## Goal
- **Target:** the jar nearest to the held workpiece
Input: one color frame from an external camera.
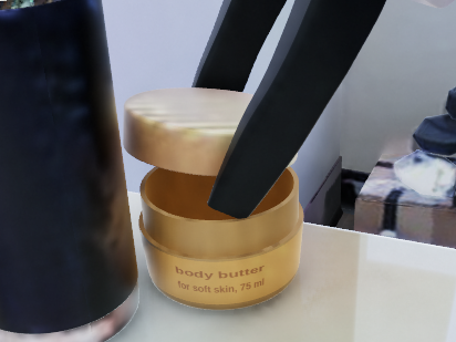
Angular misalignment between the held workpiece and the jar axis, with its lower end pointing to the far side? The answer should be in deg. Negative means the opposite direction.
-8

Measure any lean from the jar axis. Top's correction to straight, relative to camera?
8° toward the camera.

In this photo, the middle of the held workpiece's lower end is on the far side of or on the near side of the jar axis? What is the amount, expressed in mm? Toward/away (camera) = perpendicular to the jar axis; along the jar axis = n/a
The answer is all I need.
11.4 mm to the far side

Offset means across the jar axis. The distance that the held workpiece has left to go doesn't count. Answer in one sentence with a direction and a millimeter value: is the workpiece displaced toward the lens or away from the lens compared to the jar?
It is displaced 11.4 mm away from the lens.

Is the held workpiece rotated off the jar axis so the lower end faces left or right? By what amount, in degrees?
7° left

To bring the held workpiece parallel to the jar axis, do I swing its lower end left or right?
right

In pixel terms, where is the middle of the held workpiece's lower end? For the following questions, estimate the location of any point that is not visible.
(211, 148)

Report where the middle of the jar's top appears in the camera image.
(219, 182)

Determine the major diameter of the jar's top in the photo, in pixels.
159

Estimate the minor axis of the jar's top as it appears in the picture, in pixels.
73

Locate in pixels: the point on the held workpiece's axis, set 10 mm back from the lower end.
(212, 125)

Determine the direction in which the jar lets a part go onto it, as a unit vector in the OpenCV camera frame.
[0.00, 0.85, 0.52]

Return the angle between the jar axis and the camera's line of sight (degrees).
63

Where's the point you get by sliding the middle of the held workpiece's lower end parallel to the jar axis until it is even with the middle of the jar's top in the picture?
(212, 170)
